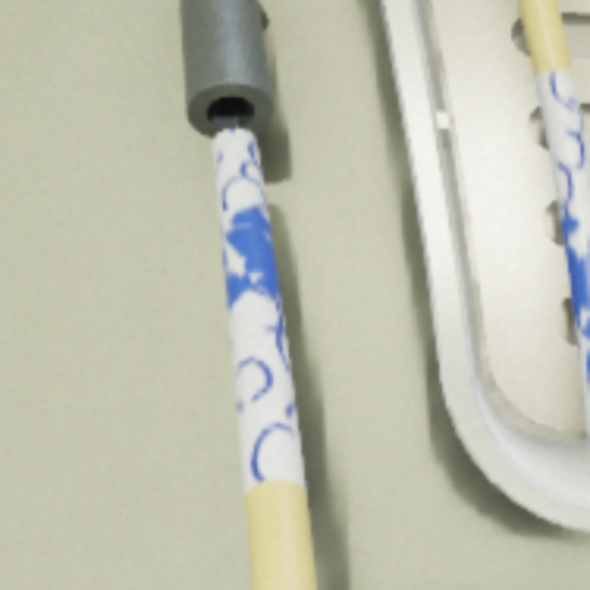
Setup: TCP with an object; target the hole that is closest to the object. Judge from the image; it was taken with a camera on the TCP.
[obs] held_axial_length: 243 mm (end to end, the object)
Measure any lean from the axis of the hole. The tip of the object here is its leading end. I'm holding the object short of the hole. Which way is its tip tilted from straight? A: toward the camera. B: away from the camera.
B
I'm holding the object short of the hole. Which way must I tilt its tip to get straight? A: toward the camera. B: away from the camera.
A
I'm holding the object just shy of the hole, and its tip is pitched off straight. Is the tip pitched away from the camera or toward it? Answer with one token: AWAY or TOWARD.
AWAY
